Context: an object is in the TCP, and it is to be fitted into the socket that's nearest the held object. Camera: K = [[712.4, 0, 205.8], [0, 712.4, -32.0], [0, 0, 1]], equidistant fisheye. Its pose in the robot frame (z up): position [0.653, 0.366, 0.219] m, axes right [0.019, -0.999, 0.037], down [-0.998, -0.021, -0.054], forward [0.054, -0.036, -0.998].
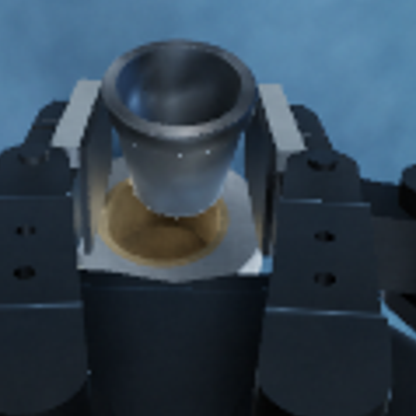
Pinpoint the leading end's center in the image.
x=178, y=186
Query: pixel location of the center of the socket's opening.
x=162, y=216
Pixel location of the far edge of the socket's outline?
x=163, y=177
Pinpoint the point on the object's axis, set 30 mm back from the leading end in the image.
x=179, y=87
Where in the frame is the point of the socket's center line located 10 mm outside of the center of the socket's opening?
x=162, y=187
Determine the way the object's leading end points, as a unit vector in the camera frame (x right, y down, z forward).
[-0.03, 0.87, 0.50]
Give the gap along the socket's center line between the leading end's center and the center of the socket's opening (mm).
10.6 mm
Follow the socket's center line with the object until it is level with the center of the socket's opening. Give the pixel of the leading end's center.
x=177, y=217
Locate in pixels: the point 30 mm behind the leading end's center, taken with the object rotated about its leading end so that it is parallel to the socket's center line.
x=179, y=83
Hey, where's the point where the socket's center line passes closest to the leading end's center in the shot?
x=162, y=186
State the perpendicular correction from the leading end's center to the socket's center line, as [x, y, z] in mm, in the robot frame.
[0.0, 3.6, 0.0]
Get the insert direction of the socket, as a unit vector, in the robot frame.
[-0.86, 0.00, -0.50]
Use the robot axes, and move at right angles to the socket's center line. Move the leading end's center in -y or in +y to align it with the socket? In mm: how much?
+y, 3.6 mm
